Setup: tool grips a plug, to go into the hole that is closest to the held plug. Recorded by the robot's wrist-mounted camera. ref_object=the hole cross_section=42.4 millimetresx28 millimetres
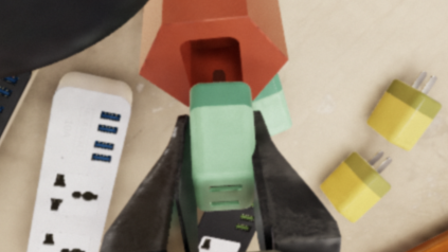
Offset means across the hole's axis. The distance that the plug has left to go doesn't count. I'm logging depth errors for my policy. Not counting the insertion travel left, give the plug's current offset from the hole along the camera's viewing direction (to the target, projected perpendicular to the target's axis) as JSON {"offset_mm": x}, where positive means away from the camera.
{"offset_mm": 3.4}
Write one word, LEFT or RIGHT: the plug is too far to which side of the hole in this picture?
RIGHT
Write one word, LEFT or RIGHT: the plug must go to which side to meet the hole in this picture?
LEFT
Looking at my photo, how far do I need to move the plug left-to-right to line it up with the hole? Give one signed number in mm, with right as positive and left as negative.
-2.2 mm
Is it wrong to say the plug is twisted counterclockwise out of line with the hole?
Yes
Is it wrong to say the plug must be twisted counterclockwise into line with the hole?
No
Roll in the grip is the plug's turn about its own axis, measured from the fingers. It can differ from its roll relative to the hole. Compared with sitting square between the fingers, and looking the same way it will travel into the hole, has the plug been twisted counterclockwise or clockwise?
clockwise
